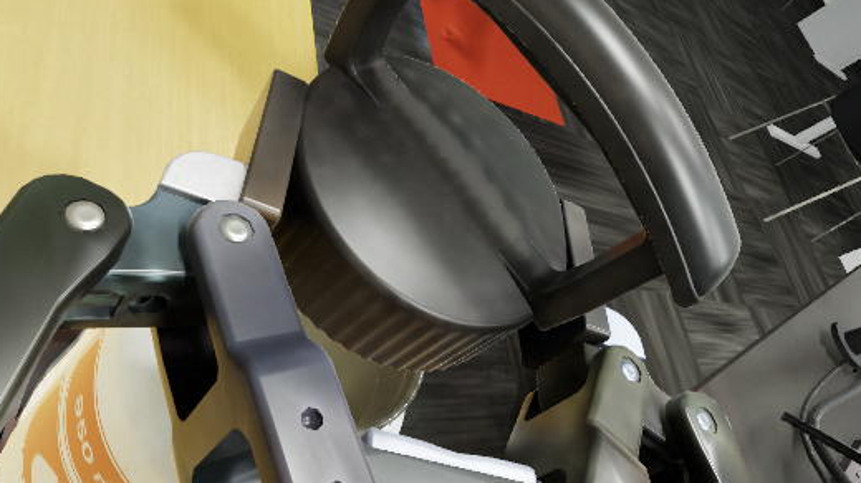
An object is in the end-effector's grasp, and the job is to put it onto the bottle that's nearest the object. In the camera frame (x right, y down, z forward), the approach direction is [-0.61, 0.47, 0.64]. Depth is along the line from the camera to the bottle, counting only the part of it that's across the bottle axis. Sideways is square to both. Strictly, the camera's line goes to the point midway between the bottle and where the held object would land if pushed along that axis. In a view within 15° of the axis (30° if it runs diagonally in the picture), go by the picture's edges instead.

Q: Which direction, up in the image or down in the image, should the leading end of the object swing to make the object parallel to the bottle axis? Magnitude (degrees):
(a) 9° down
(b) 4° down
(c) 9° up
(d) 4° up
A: d

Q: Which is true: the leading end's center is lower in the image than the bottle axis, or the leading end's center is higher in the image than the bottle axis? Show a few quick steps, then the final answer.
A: Leading end at (393, 229), bottle at (341, 316)
Gap along the axis ≈ 30.9 mm
Pushed straight on, it lands at (325, 279)
Its miss has a component of 39.1 px up in the image
Scale that way ≈ 3.81 px/mm
Offset = 39.1 / 3.81 = 10.3 mm
Answer: higher

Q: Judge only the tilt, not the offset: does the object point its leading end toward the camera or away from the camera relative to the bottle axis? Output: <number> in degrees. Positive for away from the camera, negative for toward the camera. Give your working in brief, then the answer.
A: Leading end at (393, 229)
50 mm back along its center line: (532, 97)
If it were straight, that would be at (550, 111)
The difference has a component of 5.3 px toward the camera
At about 2.58 px/mm, that's 5.3 / 2.58 = 2.1 mm
Its tail end leans asin(2.1 / 50) = 2° that way, so its leading end points away from the camera
Answer: 2

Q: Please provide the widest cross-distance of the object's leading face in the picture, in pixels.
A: 295 px

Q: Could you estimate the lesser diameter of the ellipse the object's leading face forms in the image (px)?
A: 215 px

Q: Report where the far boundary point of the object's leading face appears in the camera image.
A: (469, 179)

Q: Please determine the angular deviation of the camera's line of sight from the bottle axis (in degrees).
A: 38°

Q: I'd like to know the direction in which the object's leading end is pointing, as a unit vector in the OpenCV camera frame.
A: [-0.54, 0.51, 0.67]

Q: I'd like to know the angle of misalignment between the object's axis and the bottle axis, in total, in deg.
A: 5°

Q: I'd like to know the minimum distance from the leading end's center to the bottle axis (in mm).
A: 10.6 mm
